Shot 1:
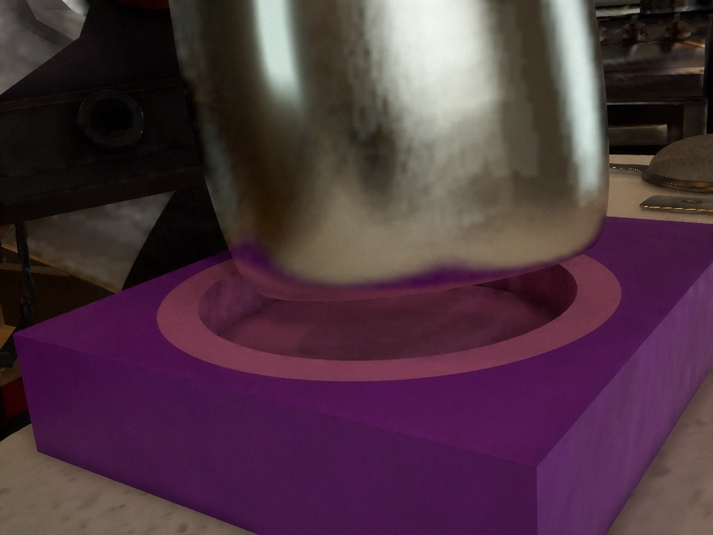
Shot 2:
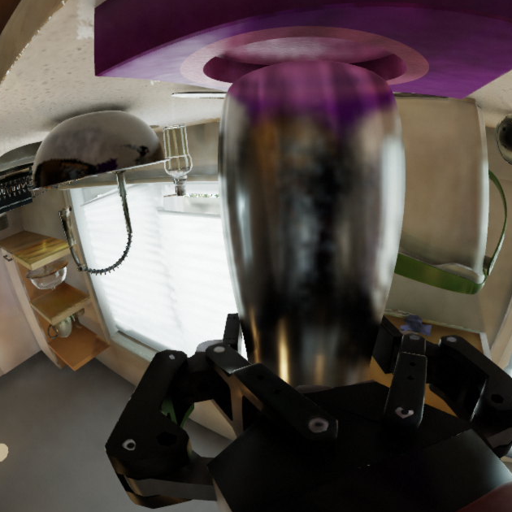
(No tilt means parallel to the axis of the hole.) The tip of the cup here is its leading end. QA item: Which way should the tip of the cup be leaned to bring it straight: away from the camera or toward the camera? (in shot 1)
The tip should be leaned 8° away from the camera.
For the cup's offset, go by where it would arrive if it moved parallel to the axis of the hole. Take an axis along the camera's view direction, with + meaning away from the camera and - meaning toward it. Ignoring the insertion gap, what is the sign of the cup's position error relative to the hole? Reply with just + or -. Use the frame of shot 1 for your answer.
-
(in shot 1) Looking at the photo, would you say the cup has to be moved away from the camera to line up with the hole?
Yes
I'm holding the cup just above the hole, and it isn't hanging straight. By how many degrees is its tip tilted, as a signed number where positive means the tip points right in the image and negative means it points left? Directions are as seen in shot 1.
5°
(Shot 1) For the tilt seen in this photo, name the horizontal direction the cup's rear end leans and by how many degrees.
Left, 5°
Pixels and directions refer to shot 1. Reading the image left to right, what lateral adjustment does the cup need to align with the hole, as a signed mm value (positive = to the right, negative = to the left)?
-9 mm
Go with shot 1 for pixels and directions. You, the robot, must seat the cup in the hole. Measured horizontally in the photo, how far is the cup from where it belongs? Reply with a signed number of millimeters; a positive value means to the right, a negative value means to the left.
+9 mm
